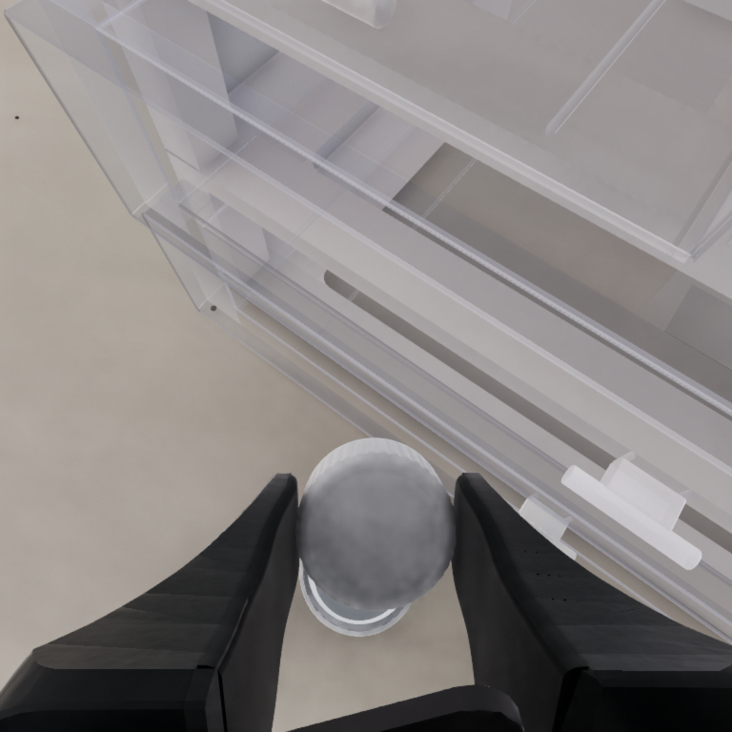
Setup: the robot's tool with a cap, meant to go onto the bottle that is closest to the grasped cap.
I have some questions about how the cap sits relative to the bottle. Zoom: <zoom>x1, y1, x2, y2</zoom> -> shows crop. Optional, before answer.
<zoom>190, 370, 530, 710</zoom>
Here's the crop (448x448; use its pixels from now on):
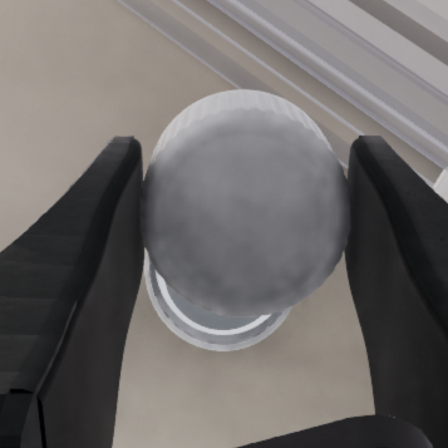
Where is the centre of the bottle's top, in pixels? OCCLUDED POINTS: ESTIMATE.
(224, 258)
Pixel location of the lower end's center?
(242, 180)
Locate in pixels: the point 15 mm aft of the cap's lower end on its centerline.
(245, 209)
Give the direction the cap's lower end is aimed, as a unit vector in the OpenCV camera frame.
[-0.02, -0.06, 1.00]
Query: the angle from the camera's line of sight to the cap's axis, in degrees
18 degrees
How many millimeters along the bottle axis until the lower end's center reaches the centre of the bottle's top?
Can't tell exactly from nearly end-on: probably 5 to 21 mm. A look from the side would settle it.
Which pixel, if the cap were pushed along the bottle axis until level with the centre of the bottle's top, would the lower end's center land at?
(239, 192)
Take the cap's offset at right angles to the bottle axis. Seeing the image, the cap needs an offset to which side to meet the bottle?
The left
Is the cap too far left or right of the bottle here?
right
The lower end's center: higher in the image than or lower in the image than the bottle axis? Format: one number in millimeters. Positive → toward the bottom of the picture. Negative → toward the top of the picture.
-13.1
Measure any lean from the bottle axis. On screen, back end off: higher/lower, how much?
Lower, 27°
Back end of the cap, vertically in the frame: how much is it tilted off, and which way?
27°, down
